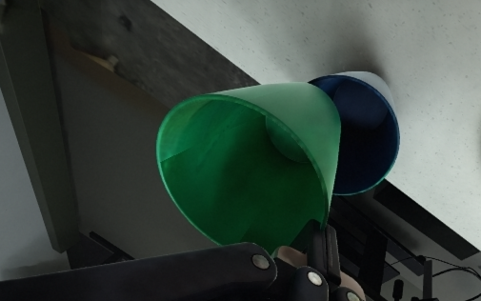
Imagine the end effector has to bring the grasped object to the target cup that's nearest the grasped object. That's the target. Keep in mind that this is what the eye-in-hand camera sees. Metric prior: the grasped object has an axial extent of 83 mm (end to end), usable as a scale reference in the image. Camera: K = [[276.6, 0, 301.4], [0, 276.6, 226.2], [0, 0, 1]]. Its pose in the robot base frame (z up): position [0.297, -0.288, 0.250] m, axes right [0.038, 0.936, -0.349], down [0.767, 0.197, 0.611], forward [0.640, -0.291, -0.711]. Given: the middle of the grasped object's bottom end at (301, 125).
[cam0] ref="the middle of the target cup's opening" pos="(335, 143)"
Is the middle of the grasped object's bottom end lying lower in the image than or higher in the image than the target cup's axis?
Higher
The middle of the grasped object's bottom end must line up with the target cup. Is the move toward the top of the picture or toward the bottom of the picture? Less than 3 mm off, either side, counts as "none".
Down
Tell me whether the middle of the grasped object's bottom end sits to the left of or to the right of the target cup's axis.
Left
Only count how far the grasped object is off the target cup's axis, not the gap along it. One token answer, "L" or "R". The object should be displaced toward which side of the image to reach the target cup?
R
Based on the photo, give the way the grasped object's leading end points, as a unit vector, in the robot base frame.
[0.00, -0.03, -1.00]
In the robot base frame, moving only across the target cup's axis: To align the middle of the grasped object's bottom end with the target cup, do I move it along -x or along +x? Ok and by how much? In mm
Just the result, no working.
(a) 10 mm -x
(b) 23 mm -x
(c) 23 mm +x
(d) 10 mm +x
d
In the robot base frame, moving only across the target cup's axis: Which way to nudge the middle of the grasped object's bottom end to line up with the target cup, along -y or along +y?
+y
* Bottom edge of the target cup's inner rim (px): (331, 192)
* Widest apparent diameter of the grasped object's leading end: 84 px
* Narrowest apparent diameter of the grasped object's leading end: 74 px
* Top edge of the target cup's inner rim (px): (340, 77)
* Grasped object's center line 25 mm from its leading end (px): (287, 141)
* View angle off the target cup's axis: 27°
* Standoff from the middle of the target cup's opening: 2 mm
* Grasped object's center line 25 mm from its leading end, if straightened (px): (286, 141)
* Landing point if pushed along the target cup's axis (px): (302, 124)
